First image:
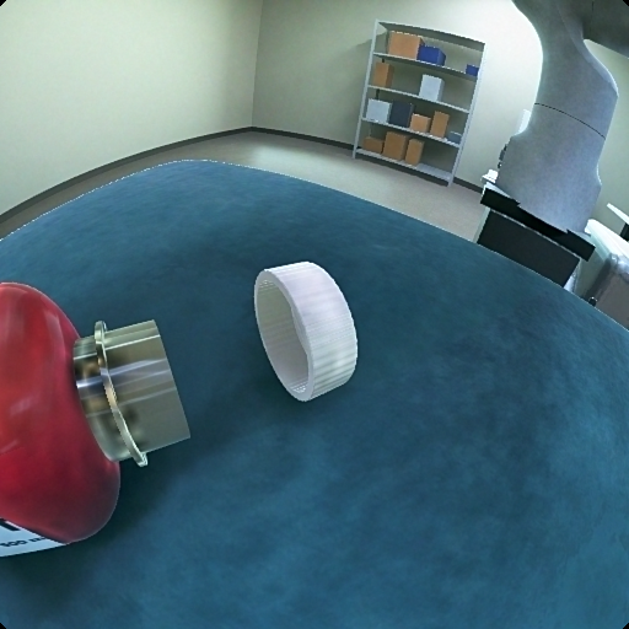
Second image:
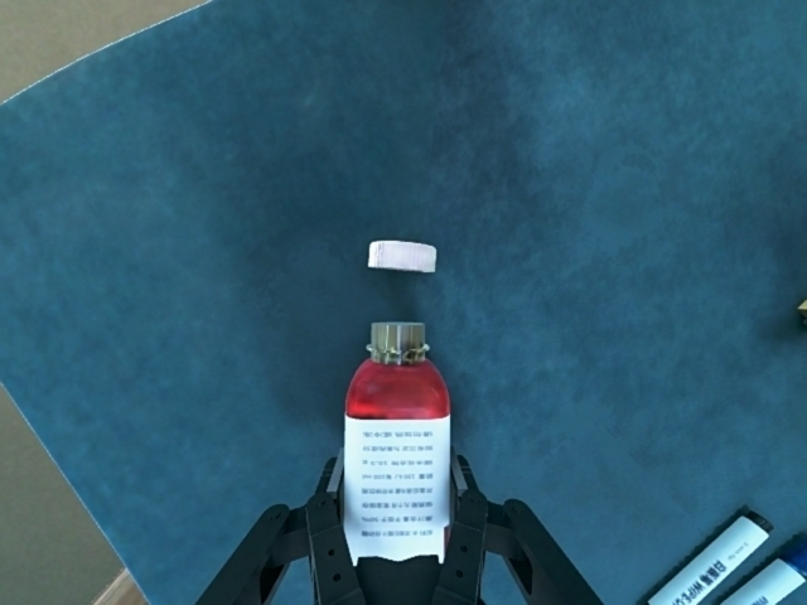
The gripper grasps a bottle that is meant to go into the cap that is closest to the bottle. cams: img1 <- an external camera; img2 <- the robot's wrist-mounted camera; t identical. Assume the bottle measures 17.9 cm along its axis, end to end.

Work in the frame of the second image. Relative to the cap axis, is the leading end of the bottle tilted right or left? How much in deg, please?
4.0 deg left
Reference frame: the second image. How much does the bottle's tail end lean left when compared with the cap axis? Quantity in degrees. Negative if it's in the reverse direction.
-4.0
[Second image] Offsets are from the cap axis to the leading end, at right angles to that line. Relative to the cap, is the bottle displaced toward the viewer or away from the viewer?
Away from the viewer
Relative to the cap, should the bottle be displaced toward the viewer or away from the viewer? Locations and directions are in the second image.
Toward the viewer
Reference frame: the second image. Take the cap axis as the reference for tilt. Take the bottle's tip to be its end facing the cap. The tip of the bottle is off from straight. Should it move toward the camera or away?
toward
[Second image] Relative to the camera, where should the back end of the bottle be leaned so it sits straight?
Away from the camera
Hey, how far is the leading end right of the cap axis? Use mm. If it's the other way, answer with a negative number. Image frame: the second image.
0.4
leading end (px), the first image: (169, 379)
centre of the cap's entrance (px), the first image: (279, 337)
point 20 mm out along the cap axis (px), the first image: (213, 359)
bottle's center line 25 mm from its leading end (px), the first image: (84, 404)
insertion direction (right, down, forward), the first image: [0.86, -0.27, 0.44]
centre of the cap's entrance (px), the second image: (401, 269)
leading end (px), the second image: (398, 323)
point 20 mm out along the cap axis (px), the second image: (399, 302)
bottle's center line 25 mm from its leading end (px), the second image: (397, 363)
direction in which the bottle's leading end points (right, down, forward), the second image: [0.01, -1.00, 0.02]
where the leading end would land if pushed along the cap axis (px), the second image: (402, 269)
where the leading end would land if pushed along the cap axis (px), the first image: (279, 343)
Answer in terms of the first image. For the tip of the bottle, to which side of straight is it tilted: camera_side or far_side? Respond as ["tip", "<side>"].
["tip", "far_side"]
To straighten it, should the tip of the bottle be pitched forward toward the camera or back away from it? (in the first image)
The tip should be pitched forward toward the camera.
